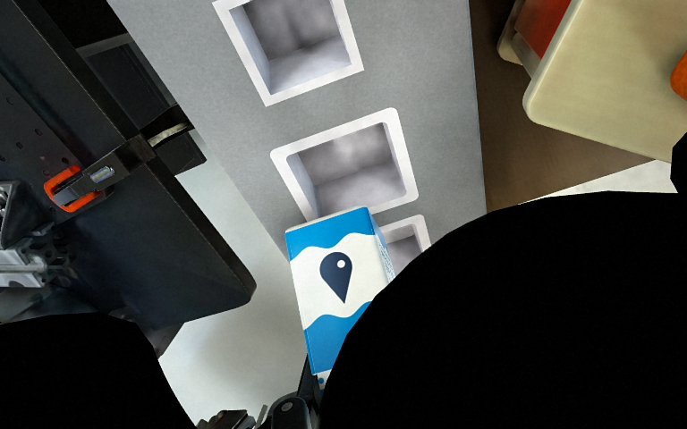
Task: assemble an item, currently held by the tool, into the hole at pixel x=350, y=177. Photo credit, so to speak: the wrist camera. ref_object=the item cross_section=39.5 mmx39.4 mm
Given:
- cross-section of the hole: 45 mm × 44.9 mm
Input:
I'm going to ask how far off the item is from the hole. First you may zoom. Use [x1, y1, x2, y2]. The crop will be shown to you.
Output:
[200, 80, 480, 360]
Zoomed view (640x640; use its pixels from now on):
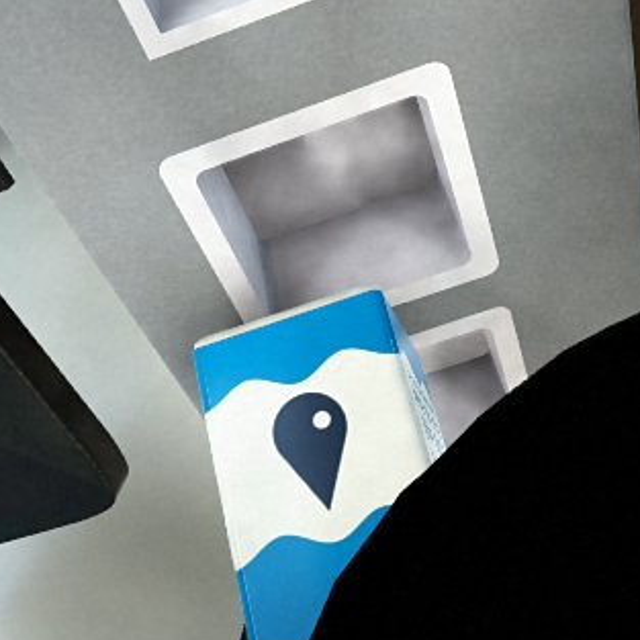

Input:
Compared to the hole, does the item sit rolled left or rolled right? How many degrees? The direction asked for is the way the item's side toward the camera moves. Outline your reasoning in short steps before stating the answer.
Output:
Across its leading end, its midline runs from (224,369) to (394,312)
Matched to the hole, that would run from (223,368) to (395,313)
So it's rolled about 2° left
So: 2 degrees left

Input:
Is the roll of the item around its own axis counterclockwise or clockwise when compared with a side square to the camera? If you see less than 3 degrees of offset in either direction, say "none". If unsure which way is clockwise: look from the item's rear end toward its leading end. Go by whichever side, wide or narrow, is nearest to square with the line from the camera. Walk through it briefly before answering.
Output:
Across its leading end, its midline runs from (224,369) to (394,312)
Square to the camera, that would run from (219,363) to (396,319)
So it's rolled about 11° counterclockwise
So: counterclockwise

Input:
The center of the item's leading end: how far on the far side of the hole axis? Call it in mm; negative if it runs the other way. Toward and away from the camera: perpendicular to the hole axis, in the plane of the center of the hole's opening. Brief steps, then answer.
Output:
Leading end at (308,341), hole at (342,221)
Gap along the axis ≈ 6.3 mm
Pushed straight in, it lands at (304,320)
Its miss has a component of 87.9 px farther from the camera
Scale that way ≈ 3.52 px/mm
Offset = 87.9 / 3.52 = 25.0 mm
So: 25.0

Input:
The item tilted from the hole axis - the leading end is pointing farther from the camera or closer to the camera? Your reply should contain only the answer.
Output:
closer

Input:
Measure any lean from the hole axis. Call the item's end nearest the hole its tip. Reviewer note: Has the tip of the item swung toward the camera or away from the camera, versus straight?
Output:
The tip has swung 19° toward the camera.

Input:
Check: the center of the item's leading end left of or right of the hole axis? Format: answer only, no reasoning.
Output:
left

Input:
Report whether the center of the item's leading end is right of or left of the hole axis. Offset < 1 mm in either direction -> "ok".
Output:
left

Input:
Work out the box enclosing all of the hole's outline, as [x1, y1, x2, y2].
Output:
[191, 90, 473, 329]

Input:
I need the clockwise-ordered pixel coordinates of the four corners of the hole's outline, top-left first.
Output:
(191,174), (425,90), (473,262), (274,329)

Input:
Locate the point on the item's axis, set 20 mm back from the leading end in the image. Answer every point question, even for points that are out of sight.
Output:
(330,429)

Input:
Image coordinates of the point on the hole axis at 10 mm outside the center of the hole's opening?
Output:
(351,254)
